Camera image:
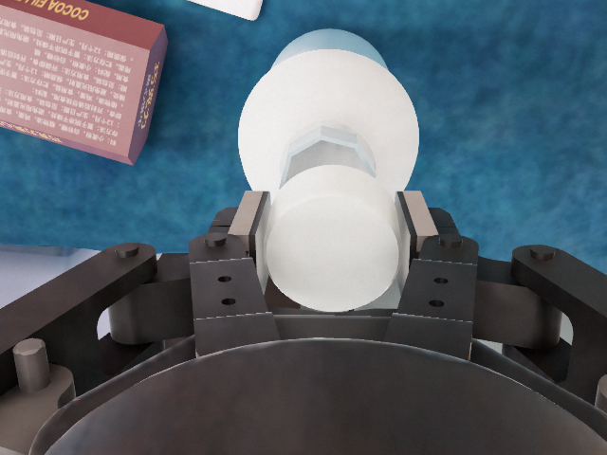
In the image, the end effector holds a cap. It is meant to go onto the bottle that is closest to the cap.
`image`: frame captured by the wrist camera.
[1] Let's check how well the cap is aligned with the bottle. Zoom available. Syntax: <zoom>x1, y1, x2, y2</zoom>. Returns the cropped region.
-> <zoom>200, 90, 430, 320</zoom>
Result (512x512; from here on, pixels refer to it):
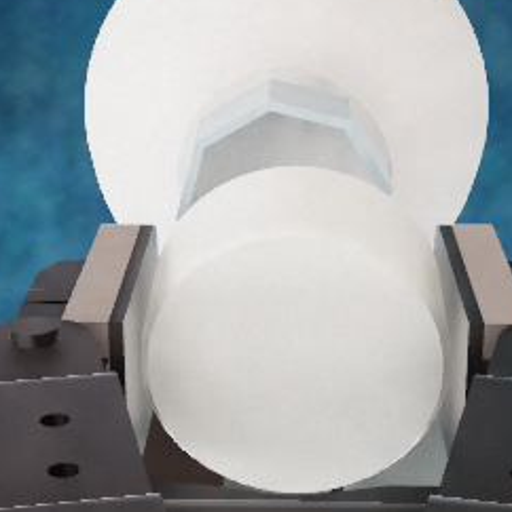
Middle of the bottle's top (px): (284, 205)
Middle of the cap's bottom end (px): (296, 299)
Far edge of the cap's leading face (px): (295, 422)
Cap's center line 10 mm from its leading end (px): (295, 337)
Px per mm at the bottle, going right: 7.1
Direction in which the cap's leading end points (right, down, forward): [0.06, -0.46, 0.89]
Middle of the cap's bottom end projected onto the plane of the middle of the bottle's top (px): (296, 233)
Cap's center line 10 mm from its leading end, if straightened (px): (296, 329)

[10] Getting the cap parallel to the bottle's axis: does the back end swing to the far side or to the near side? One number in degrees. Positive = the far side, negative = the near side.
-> -6

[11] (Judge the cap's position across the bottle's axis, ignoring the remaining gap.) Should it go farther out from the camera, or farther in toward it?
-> Farther in toward the camera, 4 mm.

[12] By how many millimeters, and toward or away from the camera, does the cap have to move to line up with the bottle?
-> 4 mm toward the camera.

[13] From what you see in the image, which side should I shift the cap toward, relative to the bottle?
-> The left
